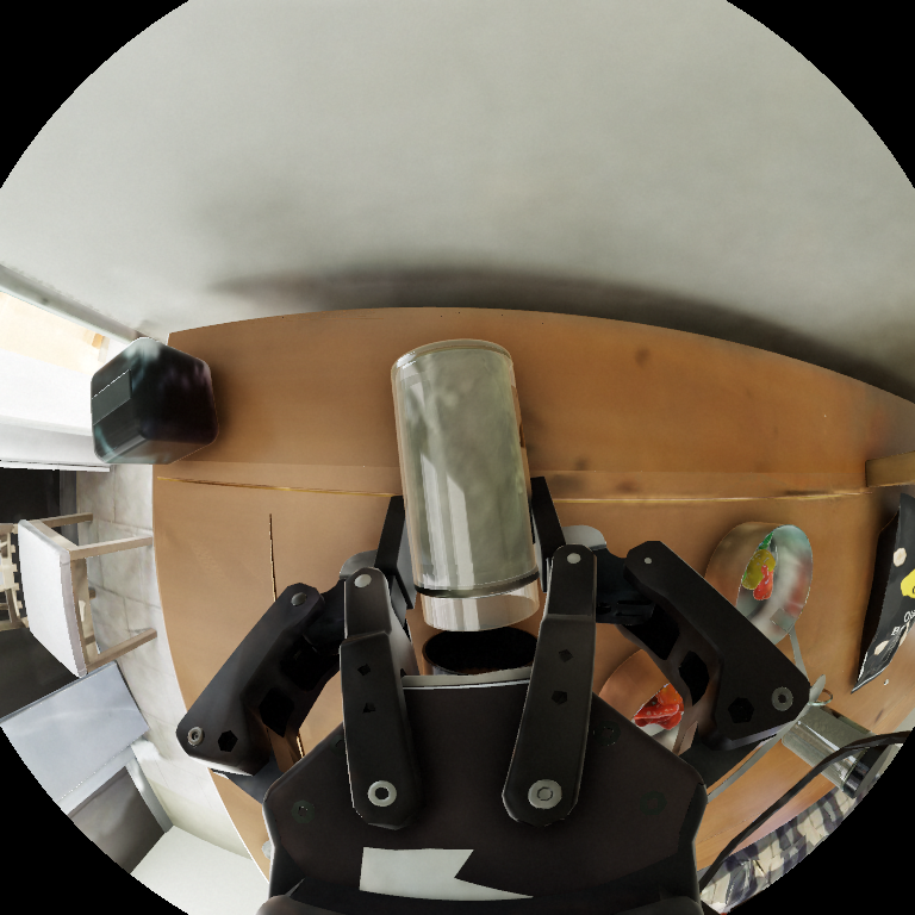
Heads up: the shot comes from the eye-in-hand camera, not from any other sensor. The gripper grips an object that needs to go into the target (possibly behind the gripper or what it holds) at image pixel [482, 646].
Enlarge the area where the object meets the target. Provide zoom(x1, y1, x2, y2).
zoom(300, 260, 810, 770)
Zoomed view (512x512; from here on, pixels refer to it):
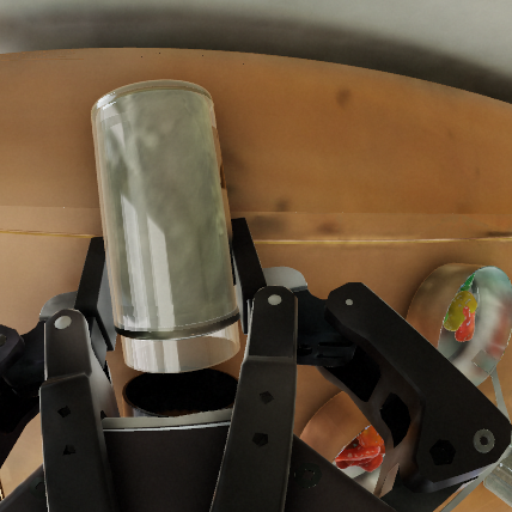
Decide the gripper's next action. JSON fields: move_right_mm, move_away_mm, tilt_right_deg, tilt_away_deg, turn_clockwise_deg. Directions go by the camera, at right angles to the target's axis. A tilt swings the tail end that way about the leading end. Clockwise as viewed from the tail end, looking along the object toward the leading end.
{"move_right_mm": 0.2, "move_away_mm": 3.9, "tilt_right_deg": 6, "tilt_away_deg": -3, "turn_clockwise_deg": 0}
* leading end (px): x=182, y=352
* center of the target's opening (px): x=183, y=388
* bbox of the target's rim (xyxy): [125, 366, 240, 416]
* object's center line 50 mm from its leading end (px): x=164, y=208
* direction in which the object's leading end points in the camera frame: [0.12, 0.99, -0.11]
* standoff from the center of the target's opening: 16 mm
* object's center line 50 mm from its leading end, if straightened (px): x=179, y=207
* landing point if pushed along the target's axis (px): x=182, y=392
